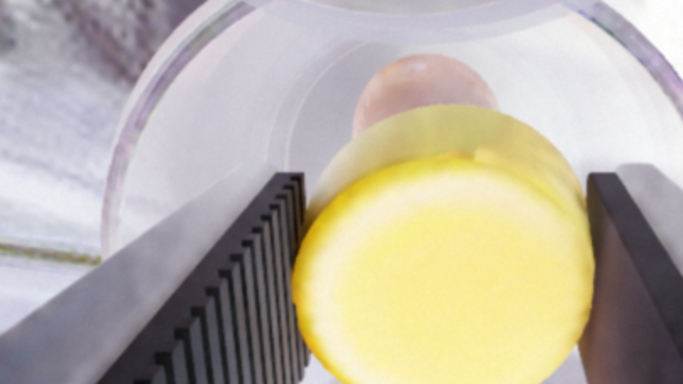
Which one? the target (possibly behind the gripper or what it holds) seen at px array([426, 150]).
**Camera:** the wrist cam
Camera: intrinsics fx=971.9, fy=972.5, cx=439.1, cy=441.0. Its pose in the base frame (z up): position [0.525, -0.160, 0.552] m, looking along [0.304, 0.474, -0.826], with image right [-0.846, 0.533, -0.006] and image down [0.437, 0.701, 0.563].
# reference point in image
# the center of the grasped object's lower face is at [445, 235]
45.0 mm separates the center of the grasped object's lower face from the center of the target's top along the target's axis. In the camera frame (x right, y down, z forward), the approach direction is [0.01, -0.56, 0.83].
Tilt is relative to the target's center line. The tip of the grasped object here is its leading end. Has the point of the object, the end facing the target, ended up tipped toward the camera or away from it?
Toward the camera
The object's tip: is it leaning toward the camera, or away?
toward
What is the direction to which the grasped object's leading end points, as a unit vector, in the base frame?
[-0.06, -0.10, -0.99]
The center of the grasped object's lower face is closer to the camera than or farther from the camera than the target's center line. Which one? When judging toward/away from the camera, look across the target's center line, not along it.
Closer
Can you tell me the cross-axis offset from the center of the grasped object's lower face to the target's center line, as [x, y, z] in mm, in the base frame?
[4.9, 2.2, 0.0]
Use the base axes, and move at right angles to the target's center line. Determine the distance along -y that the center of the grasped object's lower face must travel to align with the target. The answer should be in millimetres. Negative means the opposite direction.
-2
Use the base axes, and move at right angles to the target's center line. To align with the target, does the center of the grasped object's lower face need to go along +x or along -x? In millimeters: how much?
5 mm +x
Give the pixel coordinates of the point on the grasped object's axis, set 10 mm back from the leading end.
[444, 282]
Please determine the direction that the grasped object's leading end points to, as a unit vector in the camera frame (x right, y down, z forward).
[0.01, -0.66, 0.75]
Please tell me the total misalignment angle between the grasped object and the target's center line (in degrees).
6.9
